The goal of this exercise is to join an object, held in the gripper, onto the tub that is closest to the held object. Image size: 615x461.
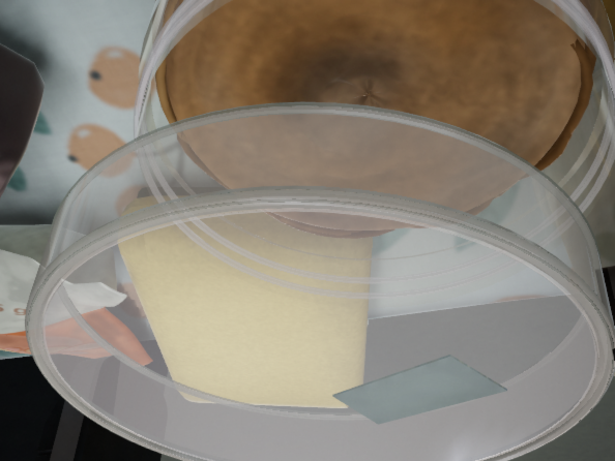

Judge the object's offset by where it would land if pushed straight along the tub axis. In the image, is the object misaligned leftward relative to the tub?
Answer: Yes
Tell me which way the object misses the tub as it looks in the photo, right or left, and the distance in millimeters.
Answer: Left, 8.0 millimeters
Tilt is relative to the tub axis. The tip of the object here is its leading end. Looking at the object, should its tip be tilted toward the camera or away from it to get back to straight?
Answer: away
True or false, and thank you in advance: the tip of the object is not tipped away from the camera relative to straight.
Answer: True
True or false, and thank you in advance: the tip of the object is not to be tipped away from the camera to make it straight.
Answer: False
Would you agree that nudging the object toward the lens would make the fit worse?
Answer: No
